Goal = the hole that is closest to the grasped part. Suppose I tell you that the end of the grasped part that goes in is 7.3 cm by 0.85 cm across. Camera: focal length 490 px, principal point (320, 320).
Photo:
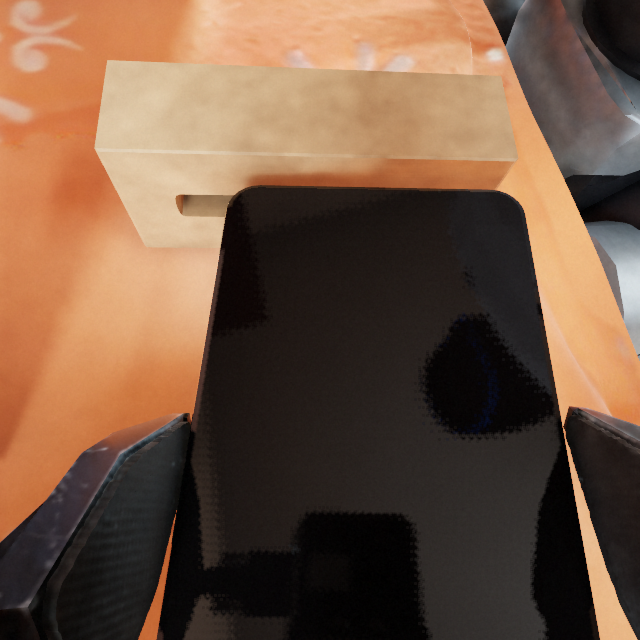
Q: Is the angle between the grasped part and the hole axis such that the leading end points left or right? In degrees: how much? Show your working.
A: Leading end at (373, 195)
50 mm back along its center line: (373, 381)
If it were straight, that would be at (389, 388)
The difference has a component of 17.3 px left
At about 4.67 px/mm, that's 17.3 / 4.67 = 3.7 mm
Its rear end leans asin(3.7 / 50) = 4° that way, so its leading end points right
Answer: Right, 4 degrees

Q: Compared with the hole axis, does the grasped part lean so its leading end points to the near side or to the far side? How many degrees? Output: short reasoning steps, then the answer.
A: If it were straight, the grasped part would be seen about 56° from end-on
It's seen about 50° from end-on
Its rear end leans 56 - 50 = 6° to the near side, so its leading end points to the far side
Answer: Far side, 6 degrees

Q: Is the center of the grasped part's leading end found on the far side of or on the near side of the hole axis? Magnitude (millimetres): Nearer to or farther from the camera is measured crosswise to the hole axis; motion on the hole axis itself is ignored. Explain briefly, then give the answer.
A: Leading end at (373, 195), hole at (308, 207)
Gap along the axis ≈ 8.1 mm
Pushed straight in, it lands at (370, 168)
Its miss has a component of 34.3 px to the near side
Scale that way ≈ 2.13 px/mm
Offset = 34.3 / 2.13 = 16.1 mm
Answer: Near side, 16.1 mm

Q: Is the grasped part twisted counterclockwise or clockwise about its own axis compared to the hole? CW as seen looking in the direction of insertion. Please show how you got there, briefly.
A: Across its leading end, its midline runs from (244, 192) to (504, 197)
Matched to the hole, that would run from (242, 183) to (499, 206)
So it's rolled about 6° counterclockwise
Answer: Counterclockwise
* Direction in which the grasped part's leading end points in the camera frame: [0.05, -0.90, 0.44]
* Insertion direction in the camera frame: [-0.04, -0.94, 0.34]
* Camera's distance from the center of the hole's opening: 14.8 cm
